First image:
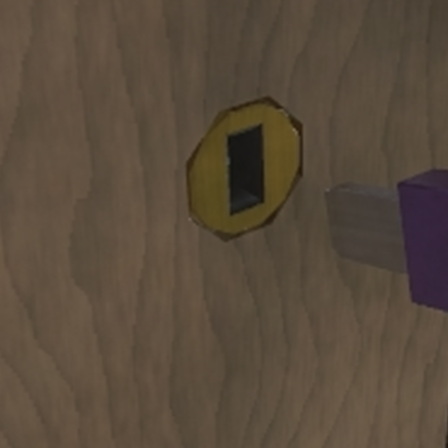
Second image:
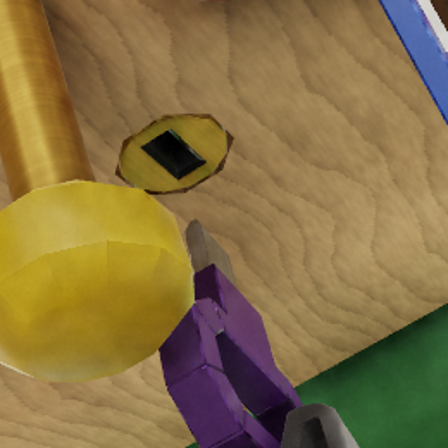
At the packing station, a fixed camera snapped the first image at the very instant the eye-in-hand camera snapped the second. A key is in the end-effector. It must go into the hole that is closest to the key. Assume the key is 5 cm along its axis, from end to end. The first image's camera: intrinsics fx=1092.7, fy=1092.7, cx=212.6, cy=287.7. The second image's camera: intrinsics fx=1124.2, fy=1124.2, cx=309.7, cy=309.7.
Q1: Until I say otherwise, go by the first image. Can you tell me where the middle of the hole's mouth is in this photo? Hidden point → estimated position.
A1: (245, 170)

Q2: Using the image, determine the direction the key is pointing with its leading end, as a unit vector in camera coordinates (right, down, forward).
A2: [-0.57, -0.18, 0.80]

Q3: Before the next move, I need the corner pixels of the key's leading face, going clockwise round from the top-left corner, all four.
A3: (319, 187), (334, 182), (343, 247), (329, 253)

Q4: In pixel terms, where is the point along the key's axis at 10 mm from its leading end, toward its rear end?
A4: (389, 229)

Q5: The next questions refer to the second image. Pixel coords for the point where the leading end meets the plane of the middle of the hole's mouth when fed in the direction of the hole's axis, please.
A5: (175, 154)

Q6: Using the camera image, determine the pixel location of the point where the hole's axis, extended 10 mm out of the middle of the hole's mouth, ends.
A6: (190, 201)

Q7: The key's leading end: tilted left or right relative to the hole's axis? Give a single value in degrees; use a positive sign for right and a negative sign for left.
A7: 4

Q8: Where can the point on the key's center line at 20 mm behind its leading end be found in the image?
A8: (226, 321)

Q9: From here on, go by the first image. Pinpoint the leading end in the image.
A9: (331, 218)

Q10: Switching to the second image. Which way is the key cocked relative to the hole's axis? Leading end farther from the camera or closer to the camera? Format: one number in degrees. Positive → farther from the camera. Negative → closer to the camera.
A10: 15

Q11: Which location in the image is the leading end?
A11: (204, 234)

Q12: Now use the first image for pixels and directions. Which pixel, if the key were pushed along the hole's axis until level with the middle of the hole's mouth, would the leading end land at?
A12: (247, 168)

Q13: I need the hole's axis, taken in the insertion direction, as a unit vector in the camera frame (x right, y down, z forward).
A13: [-0.57, -0.43, 0.70]

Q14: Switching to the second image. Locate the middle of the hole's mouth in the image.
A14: (173, 155)

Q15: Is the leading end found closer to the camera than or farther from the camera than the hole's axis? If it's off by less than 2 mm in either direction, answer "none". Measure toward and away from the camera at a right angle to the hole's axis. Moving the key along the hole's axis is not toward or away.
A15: none

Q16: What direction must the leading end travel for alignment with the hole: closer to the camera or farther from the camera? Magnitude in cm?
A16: 0.0 cm
